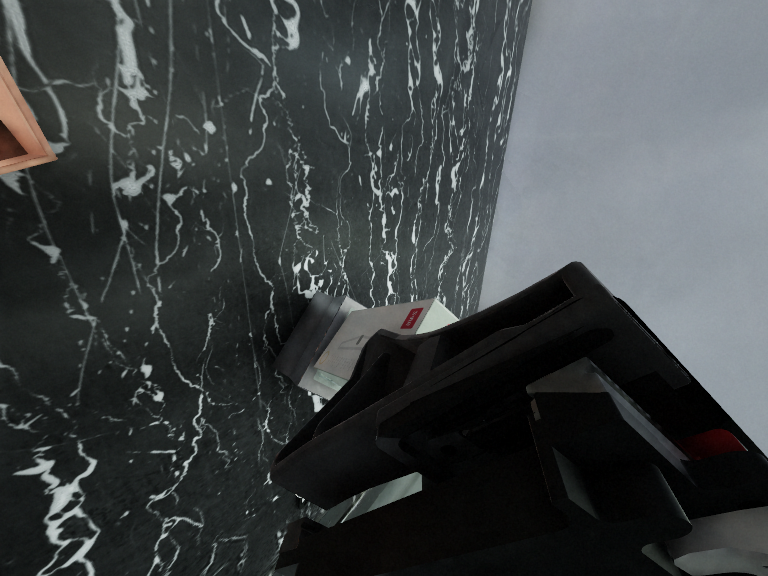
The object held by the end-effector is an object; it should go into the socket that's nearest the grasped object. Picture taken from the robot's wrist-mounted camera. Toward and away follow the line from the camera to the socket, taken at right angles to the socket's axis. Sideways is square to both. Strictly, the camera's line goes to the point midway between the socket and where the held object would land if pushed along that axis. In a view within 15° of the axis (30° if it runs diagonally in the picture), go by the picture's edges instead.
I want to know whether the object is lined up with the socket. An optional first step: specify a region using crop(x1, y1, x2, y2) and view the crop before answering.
crop(270, 270, 450, 450)
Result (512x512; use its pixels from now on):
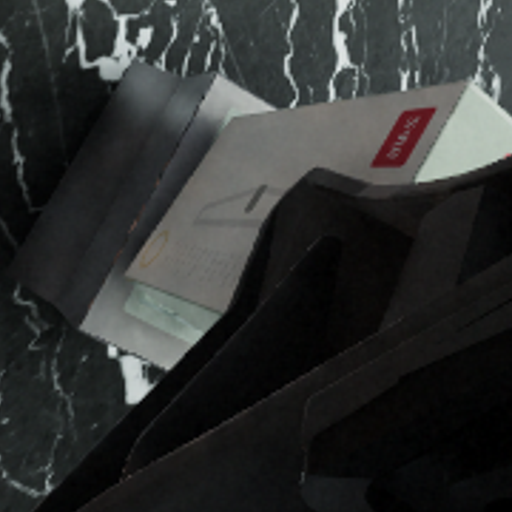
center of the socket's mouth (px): (240, 238)
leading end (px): (226, 228)
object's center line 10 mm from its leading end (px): (240, 230)
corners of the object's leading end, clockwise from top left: (232, 115), (319, 184), (220, 345), (121, 277)
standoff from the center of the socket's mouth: 5.7 mm
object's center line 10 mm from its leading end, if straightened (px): (238, 231)
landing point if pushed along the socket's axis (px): (219, 226)
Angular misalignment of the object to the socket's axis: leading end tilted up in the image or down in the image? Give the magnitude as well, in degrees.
3° down
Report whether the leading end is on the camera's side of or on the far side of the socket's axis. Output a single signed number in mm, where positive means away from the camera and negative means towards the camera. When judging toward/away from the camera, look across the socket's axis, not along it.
-7.1
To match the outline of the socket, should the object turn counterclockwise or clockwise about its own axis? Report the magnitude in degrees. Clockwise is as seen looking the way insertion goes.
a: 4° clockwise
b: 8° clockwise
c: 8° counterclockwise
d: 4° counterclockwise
c
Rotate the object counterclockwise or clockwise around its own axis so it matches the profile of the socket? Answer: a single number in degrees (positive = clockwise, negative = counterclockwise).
-8
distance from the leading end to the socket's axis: 7.3 mm
